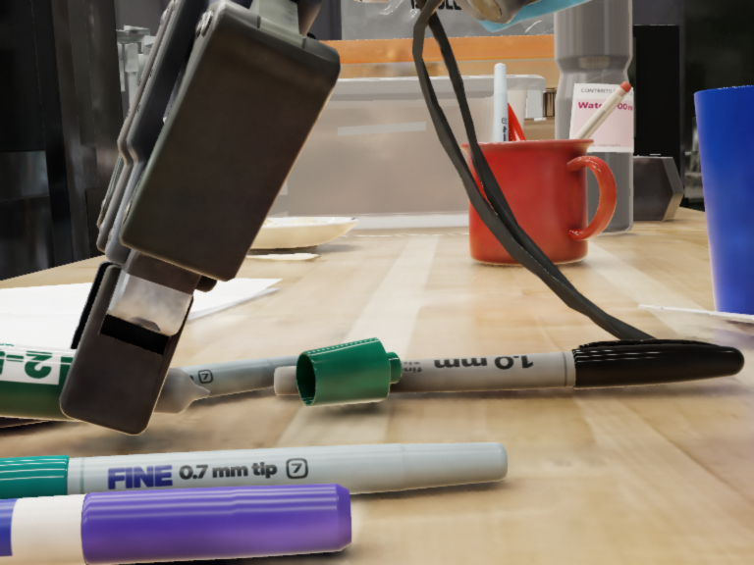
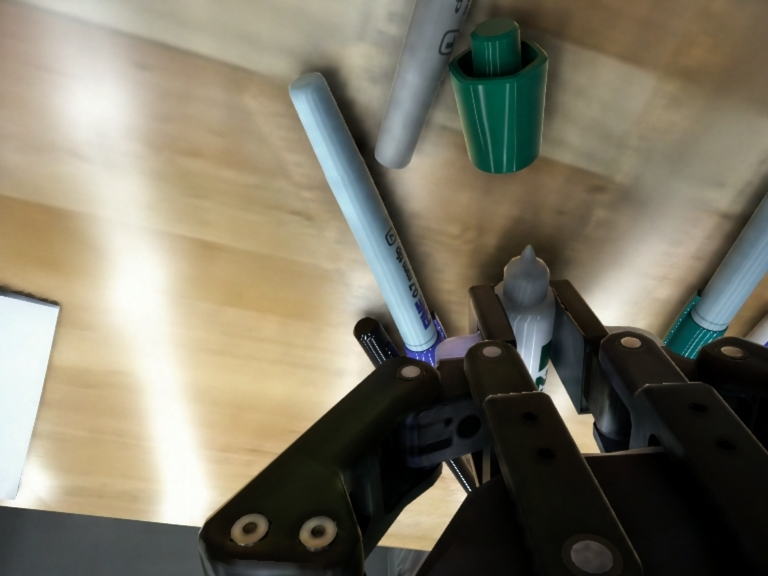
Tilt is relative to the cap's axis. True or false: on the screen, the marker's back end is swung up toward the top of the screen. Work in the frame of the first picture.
True
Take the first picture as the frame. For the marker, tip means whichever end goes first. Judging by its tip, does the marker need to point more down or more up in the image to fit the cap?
up
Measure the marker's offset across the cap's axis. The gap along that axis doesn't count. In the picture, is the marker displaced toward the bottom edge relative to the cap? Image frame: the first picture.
Yes
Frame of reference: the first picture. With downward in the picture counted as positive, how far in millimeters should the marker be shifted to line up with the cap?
-0.9 mm
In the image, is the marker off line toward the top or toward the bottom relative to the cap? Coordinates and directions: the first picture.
Toward the bottom
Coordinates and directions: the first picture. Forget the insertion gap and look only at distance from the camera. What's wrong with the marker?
Too close to the camera.
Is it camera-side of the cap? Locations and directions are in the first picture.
Yes.
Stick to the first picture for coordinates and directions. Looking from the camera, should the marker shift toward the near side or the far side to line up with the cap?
Far side
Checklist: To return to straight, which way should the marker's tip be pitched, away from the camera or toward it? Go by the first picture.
The tip should be pitched 6° away from the camera.
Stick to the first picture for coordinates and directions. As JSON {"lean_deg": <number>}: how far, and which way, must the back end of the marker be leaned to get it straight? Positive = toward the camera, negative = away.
{"lean_deg": 6}
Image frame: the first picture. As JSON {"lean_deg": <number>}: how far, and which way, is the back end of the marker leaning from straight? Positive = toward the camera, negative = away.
{"lean_deg": -6}
